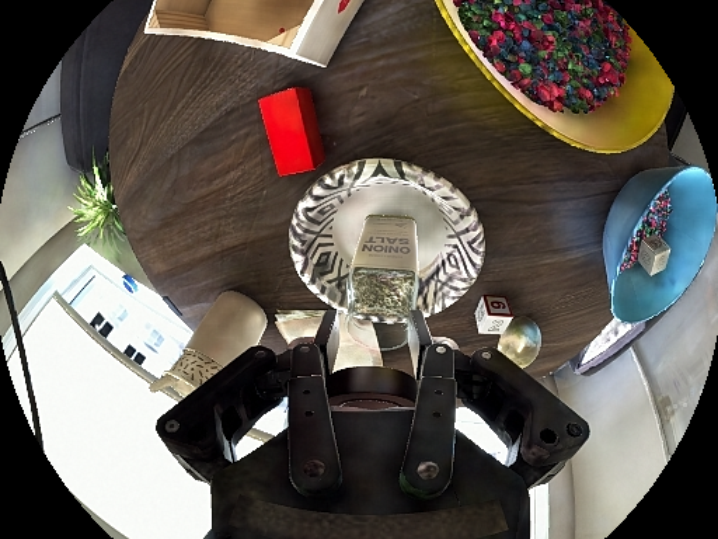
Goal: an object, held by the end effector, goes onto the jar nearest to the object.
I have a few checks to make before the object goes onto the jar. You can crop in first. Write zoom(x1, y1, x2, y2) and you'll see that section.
zoom(290, 270, 460, 440)
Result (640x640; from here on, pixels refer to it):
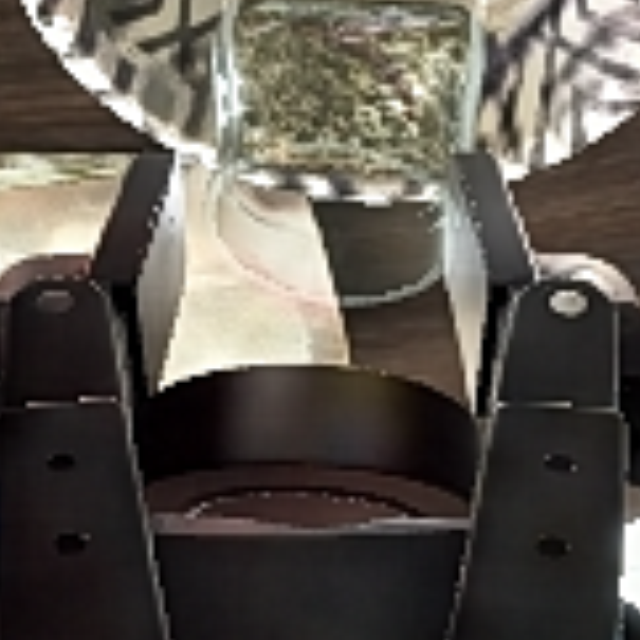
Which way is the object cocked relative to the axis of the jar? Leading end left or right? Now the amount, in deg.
5° left
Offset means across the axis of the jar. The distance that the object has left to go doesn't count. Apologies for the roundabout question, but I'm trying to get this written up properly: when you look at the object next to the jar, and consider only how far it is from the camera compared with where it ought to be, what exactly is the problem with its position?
It's too far from the camera
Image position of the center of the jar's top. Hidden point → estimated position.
(331, 232)
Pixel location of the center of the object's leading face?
(306, 444)
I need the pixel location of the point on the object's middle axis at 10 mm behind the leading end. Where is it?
(302, 516)
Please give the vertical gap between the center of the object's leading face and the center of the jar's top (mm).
33.1
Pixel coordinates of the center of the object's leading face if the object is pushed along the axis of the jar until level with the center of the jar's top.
(335, 243)
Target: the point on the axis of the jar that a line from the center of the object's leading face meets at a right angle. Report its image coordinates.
(300, 436)
